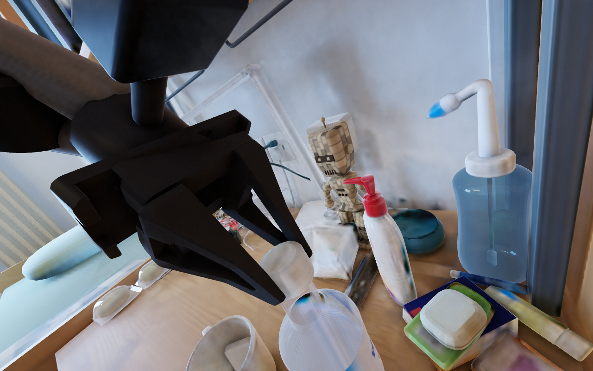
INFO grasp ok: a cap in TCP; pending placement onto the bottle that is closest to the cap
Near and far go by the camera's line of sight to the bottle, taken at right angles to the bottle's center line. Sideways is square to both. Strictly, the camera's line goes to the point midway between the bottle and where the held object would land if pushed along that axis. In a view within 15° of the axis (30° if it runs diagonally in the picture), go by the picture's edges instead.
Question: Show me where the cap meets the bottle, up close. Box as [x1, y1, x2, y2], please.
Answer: [250, 240, 350, 340]
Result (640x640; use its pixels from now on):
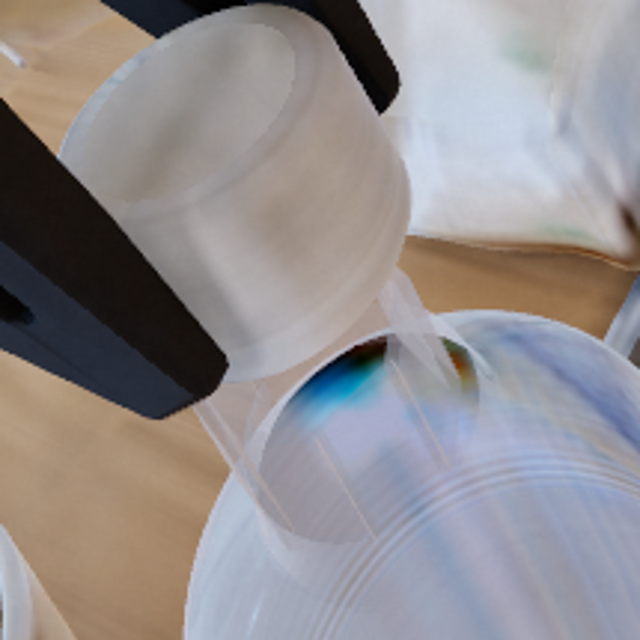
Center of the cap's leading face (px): (278, 256)
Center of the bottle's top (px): (294, 331)
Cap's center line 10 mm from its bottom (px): (232, 180)
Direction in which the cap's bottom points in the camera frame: [0.42, 0.85, 0.32]
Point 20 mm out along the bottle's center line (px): (211, 186)
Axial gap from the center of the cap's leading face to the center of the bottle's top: 8 mm
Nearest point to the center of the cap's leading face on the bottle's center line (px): (263, 277)
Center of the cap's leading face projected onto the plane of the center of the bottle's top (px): (309, 311)
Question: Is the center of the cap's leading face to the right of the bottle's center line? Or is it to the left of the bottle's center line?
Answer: Right
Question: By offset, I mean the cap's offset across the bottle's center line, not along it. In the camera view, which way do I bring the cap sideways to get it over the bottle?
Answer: To the left
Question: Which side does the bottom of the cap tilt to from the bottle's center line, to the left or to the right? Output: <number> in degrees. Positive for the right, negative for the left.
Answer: 1
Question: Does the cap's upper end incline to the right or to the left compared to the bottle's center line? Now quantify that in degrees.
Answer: 1 degree left
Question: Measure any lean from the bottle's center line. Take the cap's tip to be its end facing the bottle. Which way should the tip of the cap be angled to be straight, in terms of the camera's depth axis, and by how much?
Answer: Away from the camera, 4°
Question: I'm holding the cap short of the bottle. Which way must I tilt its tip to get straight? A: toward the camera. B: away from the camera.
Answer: B
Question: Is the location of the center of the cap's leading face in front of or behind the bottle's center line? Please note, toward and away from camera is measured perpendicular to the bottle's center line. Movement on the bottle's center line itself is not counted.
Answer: Behind
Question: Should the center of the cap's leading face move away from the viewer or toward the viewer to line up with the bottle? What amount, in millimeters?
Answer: 1 mm toward
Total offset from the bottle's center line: 2 mm
